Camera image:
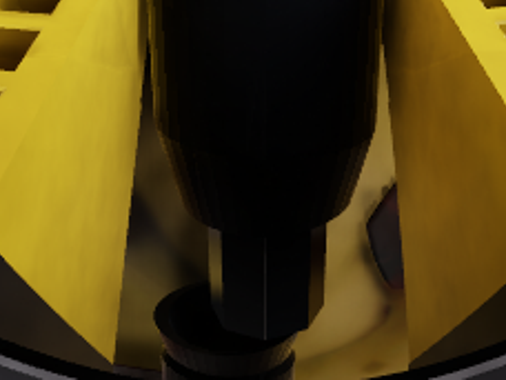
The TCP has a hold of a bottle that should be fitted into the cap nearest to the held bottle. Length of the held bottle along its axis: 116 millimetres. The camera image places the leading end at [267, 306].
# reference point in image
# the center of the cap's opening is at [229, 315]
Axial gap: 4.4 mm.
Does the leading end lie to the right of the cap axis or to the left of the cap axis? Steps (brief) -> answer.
Leading end at [267, 306], cap at [229, 315]
Gap along the axis ≈ 4.4 mm
Pushed straight in, it lands at [266, 324]
Its miss has a component of 37.1 px to the right
Scale that way ≈ 5.81 px/mm
Offset = 37.1 / 5.81 = 6.4 mm
Final answer: right
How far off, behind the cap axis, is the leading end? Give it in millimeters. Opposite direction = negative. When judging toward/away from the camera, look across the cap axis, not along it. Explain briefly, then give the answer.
Leading end at [267, 306], cap at [229, 315]
Gap along the axis ≈ 4.4 mm
Pushed straight in, it lands at [266, 324]
Its miss has a component of 9.2 px toward the viewer
Scale that way ≈ 3.32 px/mm
Offset = 9.2 / 3.32 = 2.8 mm
Final answer: -2.8
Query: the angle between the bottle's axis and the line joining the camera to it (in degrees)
51 degrees
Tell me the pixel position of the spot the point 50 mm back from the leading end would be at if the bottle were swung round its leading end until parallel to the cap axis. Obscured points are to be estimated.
[274, 47]
